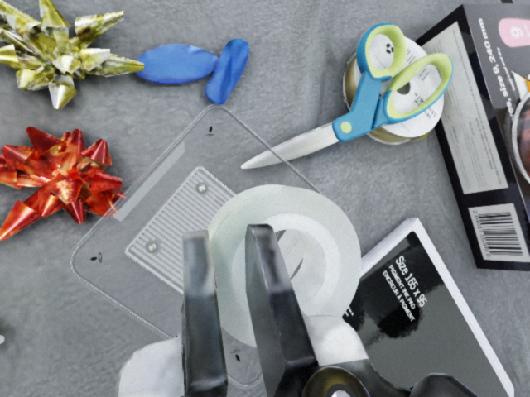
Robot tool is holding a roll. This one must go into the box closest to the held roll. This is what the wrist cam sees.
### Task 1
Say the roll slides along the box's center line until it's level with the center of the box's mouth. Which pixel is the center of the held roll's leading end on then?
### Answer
[249, 250]

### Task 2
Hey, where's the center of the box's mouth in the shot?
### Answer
[233, 240]

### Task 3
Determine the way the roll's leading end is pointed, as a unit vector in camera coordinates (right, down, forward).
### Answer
[-0.25, -0.09, 0.96]

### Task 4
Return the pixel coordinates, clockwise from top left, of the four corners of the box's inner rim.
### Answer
[216, 101], [353, 222], [252, 391], [64, 265]

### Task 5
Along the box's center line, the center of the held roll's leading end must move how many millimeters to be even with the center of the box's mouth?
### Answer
Unclear when looking along the axis: probably 27 to 42 mm. A look from the side would help.

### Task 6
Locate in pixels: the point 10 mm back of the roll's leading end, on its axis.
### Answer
[279, 261]

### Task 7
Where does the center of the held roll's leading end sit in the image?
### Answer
[271, 254]

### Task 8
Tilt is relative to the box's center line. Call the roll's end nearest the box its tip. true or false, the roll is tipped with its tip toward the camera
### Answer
false

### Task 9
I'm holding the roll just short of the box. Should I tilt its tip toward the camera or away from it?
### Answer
Toward the camera.

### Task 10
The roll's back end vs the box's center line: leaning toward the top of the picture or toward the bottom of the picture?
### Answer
down

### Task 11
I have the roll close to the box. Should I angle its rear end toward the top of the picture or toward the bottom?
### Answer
Top

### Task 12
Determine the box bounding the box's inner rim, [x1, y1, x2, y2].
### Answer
[64, 101, 353, 391]

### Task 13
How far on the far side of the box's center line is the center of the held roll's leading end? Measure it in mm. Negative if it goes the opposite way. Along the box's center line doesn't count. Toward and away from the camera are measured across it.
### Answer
7.9

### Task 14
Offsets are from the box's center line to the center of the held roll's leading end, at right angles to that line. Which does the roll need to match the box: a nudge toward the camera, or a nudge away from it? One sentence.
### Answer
It needs a nudge toward the camera.
